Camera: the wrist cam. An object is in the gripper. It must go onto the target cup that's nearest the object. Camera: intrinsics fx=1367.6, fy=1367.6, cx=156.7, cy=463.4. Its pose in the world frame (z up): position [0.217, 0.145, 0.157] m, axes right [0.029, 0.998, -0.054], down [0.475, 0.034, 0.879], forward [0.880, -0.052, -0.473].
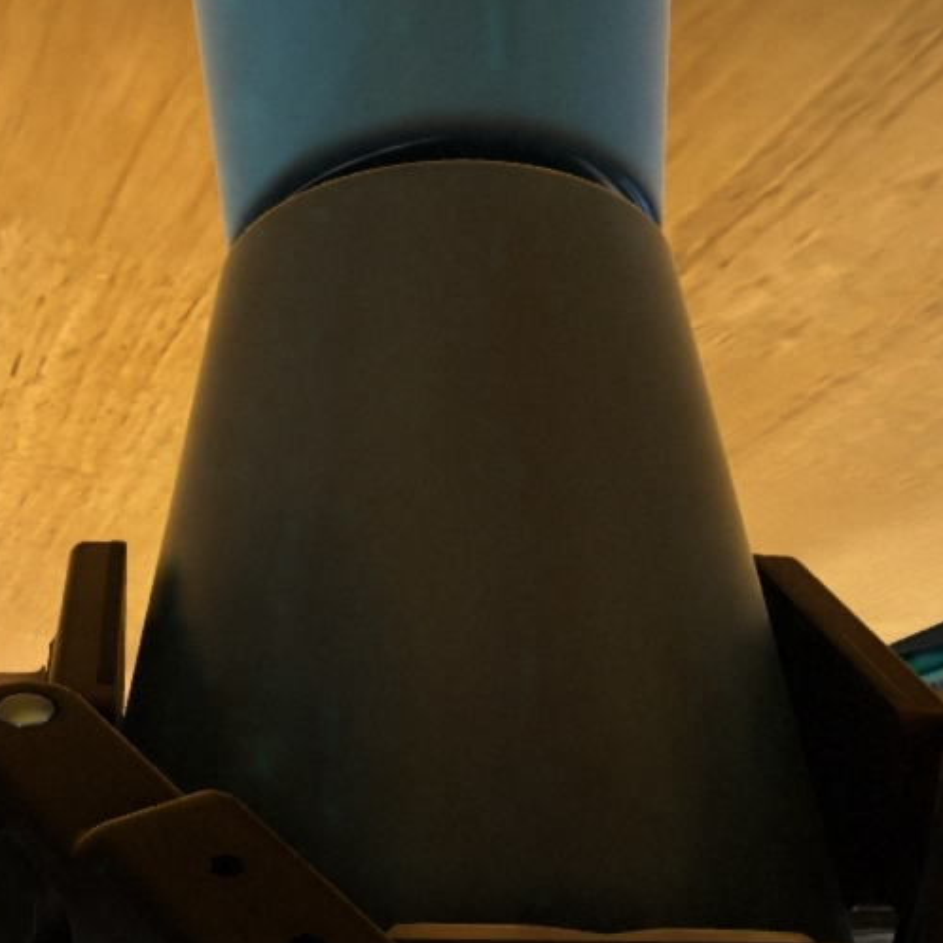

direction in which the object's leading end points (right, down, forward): [0.06, -0.93, 0.37]

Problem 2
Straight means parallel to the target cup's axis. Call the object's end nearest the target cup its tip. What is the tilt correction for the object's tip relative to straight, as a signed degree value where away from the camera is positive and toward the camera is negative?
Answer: +6°

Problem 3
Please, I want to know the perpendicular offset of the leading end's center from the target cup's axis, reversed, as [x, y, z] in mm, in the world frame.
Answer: [6.0, 1.3, 0.0]

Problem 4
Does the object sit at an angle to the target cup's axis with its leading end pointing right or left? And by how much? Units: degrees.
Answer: 2° right

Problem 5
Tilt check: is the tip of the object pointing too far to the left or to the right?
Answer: right
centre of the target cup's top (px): (441, 282)
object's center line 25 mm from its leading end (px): (441, 463)
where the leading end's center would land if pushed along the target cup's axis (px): (437, 254)
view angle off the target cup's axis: 54°

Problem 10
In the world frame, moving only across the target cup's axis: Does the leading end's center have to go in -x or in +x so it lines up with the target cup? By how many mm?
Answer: 6.0 mm +x

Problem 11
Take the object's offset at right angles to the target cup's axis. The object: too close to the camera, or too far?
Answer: Too close

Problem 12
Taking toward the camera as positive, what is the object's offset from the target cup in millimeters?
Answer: 6.1 mm
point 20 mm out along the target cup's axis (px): (448, 414)
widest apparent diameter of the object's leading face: 450 px
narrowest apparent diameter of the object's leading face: 220 px
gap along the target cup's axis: 3.9 mm
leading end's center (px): (439, 278)

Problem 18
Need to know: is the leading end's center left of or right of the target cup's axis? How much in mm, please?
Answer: 0.2 mm left
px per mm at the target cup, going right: 7.8
